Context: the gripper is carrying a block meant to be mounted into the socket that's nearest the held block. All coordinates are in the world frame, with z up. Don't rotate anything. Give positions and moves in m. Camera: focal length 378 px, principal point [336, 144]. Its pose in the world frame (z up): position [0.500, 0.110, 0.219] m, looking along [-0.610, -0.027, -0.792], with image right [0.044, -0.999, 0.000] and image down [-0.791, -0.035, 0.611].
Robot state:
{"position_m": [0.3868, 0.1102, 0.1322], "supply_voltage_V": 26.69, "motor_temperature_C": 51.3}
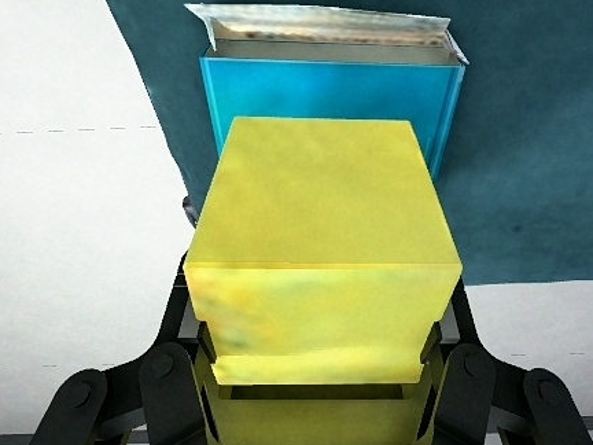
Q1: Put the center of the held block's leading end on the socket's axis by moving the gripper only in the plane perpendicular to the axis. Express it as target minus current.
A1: [0.0000, -0.0002, 0.0004]
